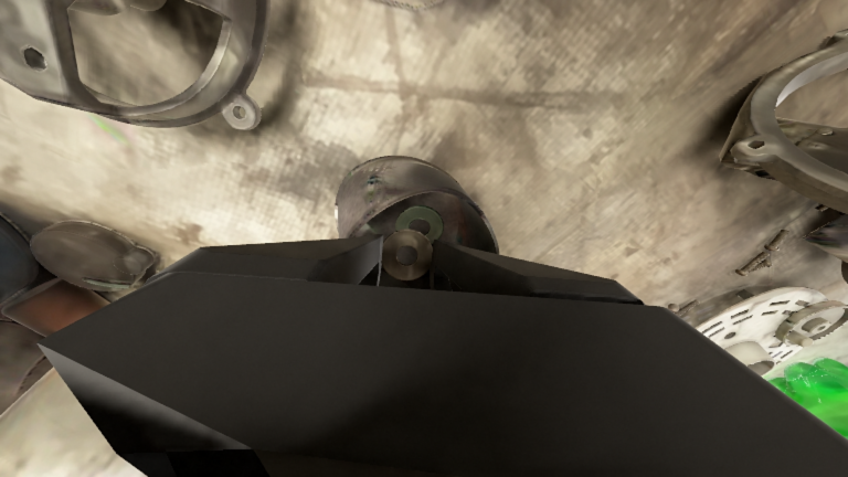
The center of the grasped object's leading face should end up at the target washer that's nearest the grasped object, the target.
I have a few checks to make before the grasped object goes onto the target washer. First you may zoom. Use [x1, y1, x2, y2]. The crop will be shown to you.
[340, 170, 470, 300]
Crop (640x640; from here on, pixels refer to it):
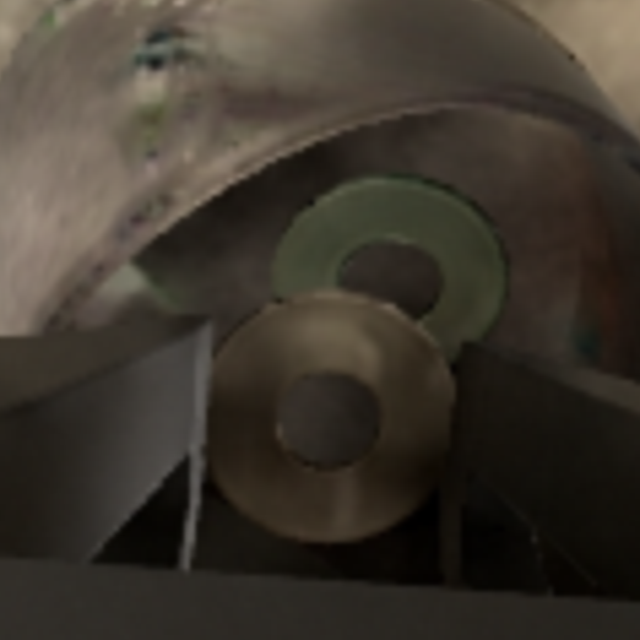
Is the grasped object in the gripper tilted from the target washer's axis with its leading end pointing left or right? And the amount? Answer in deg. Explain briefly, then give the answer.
Leading end at (328, 415)
10 mm back along its center line: (330, 451)
If it were straight, that would be at (329, 487)
The difference has a component of 3.0 px right
At about 11.92 px/mm, that's 3.0 / 11.92 = 0.3 mm
Its tail end leans asin(0.3 / 10) = 2° that way, so its leading end points left
So: left, 2°
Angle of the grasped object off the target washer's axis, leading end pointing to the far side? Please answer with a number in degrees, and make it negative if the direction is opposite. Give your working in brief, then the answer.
If it were straight, the grasped object would be seen about 37° from end-on
It's seen about 18° from end-on
Its tail end leans 37 - 18 = 19° to the near side, so its leading end points to the far side
So: +19
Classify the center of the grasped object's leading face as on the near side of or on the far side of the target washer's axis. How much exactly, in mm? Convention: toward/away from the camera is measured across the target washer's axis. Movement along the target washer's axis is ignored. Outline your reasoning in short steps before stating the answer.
Leading end at (328, 415), target washer at (391, 285)
Gap along the axis ≈ 26.6 mm
Pushed straight on, it lands at (326, 267)
Its miss has a component of 22.0 px to the near side
Scale that way ≈ 7.81 px/mm
Offset = 22.0 / 7.81 = 2.8 mm
So: near side, 2.8 mm
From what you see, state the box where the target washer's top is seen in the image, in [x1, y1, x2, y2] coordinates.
[271, 178, 509, 383]
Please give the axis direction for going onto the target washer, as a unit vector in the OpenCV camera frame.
[-0.06, -0.55, 0.83]
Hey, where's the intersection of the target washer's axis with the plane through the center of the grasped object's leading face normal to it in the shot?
(405, 435)
